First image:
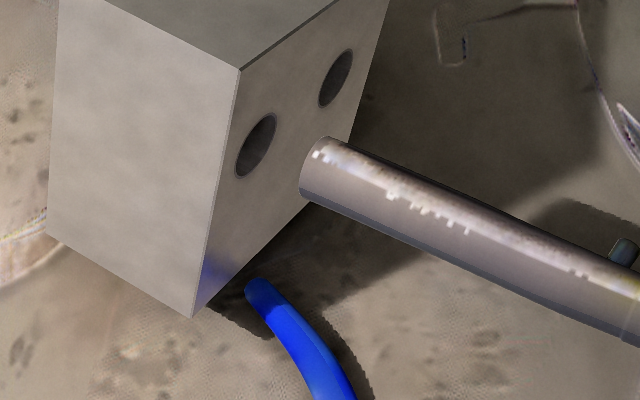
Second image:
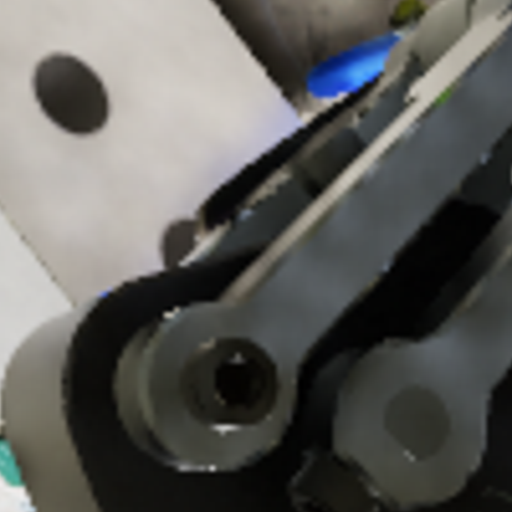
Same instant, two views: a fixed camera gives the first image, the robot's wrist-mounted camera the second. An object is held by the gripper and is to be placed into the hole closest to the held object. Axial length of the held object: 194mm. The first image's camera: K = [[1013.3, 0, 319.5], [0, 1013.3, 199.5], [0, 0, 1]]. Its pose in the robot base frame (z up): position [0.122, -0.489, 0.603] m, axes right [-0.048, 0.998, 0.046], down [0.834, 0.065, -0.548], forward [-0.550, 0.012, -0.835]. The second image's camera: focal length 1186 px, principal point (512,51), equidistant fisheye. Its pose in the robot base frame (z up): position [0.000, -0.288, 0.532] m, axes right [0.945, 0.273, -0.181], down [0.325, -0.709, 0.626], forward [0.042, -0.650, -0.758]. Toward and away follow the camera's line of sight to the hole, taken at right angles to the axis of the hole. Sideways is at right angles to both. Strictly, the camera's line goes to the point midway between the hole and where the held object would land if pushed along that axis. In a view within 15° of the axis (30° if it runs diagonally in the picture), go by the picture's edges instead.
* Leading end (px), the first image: (313,166)
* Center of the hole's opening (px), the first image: (256,146)
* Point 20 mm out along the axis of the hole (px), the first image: (319,179)
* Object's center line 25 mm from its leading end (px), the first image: (398,202)
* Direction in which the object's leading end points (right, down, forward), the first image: [-0.87, -0.38, 0.30]
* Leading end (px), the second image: (230,235)
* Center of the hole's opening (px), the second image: (197,259)
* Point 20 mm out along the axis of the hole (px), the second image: (246,227)
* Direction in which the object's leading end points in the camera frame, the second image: [-0.65, 0.44, 0.62]
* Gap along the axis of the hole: 17.3 mm
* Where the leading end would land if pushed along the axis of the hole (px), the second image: (188,263)
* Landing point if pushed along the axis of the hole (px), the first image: (259,137)
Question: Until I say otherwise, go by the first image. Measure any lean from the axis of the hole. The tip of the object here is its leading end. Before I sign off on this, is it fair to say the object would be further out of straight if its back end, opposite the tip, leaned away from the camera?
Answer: No
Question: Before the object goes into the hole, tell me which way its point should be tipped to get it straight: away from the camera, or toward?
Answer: Toward
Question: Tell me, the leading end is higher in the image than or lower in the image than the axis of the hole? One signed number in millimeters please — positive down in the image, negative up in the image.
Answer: -2.5
